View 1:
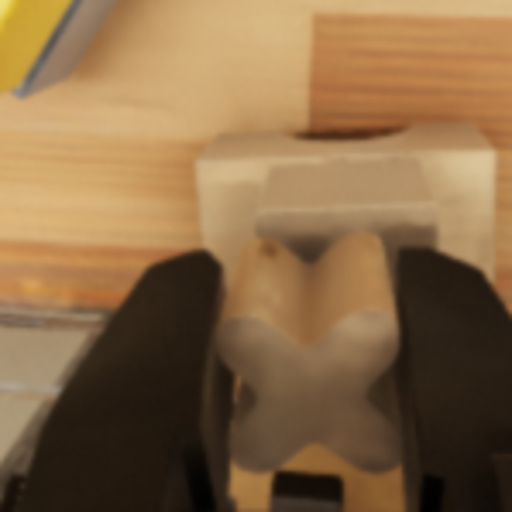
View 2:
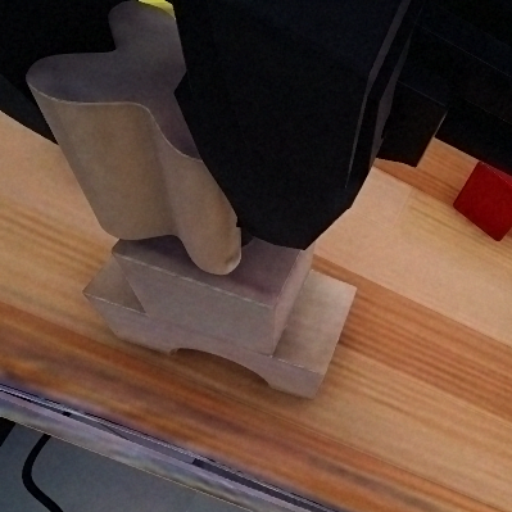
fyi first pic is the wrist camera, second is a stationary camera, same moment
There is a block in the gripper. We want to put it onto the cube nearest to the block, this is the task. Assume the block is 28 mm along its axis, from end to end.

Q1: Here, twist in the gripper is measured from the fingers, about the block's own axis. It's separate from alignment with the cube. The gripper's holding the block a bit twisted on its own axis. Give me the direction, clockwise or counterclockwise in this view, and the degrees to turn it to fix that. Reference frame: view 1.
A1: Clockwise, 2°

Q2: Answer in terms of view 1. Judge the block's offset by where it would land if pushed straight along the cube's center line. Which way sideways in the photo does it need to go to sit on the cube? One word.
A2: right

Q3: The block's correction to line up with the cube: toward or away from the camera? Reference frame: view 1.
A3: Toward

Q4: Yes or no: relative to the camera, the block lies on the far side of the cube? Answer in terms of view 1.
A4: Yes

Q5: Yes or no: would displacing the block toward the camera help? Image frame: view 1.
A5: Yes
